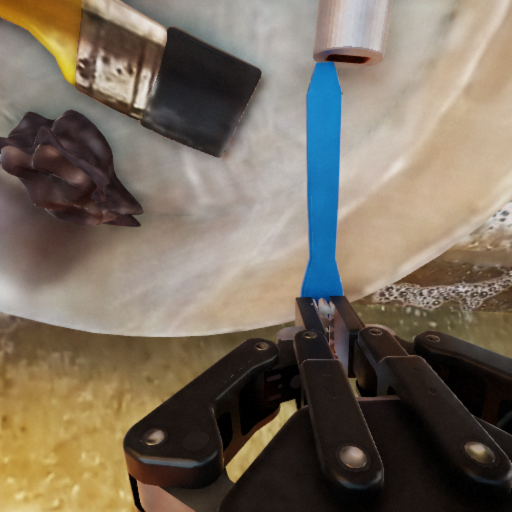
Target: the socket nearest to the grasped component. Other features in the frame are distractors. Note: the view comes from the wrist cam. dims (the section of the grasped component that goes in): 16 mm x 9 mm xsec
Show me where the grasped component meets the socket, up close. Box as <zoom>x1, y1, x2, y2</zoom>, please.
<zoom>230, 20, 430, 220</zoom>
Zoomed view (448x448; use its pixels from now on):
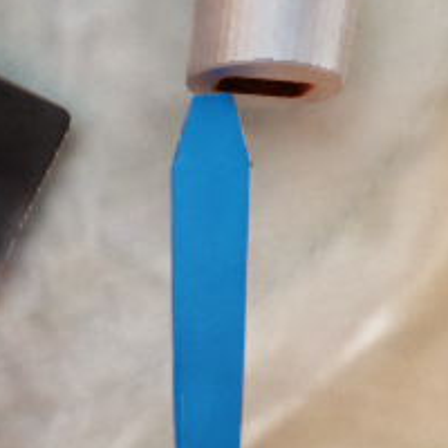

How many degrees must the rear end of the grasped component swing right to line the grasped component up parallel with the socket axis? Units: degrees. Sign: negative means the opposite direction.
-6.6

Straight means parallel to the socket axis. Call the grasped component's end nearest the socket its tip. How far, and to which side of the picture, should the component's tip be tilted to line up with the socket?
6.6° to the right

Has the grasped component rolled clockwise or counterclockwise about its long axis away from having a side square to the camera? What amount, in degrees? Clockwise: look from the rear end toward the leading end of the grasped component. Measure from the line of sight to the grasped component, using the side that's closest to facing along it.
Clockwise, 4.5 deg

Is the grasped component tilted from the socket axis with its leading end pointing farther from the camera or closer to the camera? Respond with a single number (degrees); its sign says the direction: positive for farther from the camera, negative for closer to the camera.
2.7

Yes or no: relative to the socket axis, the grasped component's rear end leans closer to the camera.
Yes

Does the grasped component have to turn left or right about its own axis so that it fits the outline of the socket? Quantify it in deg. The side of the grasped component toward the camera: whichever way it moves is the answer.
Right, 7.3 deg

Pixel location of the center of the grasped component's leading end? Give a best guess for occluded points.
[210, 98]

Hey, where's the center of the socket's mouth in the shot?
[262, 87]

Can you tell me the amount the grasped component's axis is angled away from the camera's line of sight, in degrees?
73.5 deg

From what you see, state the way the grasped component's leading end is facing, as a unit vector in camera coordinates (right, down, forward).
[-0.03, -0.98, -0.21]

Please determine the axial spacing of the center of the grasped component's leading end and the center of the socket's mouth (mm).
2.1 mm

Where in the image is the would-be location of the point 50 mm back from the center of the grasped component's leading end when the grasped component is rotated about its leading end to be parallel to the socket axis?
[181, 355]

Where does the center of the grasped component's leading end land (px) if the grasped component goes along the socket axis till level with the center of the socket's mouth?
[212, 86]
